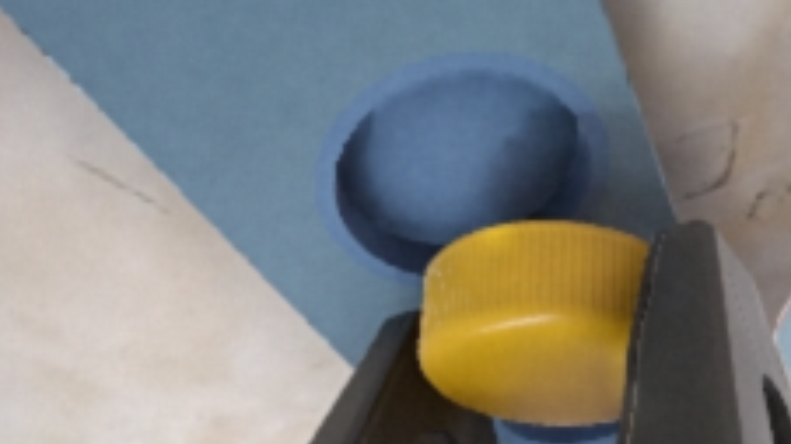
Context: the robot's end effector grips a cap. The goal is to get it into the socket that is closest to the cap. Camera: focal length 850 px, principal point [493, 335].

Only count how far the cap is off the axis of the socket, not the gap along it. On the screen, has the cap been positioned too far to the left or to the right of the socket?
It has been positioned too far to the right.

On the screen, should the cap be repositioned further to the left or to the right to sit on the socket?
It should be repositioned further to the left.

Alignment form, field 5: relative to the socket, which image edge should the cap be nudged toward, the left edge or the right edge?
Left edge

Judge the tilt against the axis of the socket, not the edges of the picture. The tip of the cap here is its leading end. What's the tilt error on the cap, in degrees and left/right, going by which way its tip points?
17° right

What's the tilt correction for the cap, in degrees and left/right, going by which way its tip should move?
17° left

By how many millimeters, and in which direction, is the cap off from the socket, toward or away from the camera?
5.6 mm away from the camera

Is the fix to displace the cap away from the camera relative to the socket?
No

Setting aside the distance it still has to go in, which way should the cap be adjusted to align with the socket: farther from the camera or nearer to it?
Nearer

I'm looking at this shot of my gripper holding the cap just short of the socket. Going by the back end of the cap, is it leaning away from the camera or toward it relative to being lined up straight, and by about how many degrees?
Away from the camera, 12°

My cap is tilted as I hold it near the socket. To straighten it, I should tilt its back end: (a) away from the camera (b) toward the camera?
b
